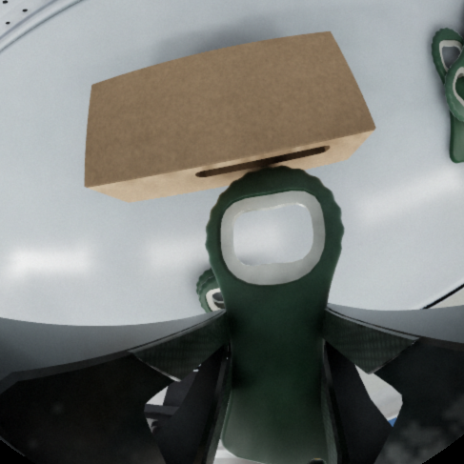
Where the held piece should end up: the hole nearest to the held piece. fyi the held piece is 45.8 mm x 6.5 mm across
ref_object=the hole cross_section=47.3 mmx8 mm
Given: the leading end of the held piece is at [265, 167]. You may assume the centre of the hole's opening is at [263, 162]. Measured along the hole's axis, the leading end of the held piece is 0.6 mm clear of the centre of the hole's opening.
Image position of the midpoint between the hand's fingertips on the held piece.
[272, 325]
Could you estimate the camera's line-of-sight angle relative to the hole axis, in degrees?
73
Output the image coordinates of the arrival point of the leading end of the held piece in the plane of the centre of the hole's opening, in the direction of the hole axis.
[264, 165]
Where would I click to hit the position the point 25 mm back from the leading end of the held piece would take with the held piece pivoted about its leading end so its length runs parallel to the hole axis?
[279, 237]
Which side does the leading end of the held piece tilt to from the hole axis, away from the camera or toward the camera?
Away
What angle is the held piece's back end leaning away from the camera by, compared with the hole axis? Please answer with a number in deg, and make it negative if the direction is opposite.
-12
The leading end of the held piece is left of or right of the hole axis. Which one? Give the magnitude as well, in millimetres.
0.1 mm right
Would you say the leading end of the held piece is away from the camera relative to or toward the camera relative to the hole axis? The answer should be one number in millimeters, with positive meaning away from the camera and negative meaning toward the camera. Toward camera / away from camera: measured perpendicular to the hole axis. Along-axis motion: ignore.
4.6
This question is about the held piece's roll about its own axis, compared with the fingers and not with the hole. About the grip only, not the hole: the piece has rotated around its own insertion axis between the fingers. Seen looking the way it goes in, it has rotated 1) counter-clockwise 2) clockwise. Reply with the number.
1
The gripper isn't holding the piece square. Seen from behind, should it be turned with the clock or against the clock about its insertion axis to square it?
It should be turned with the clock.
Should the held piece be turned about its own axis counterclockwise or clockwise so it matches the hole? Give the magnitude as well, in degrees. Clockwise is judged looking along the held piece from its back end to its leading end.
15° clockwise
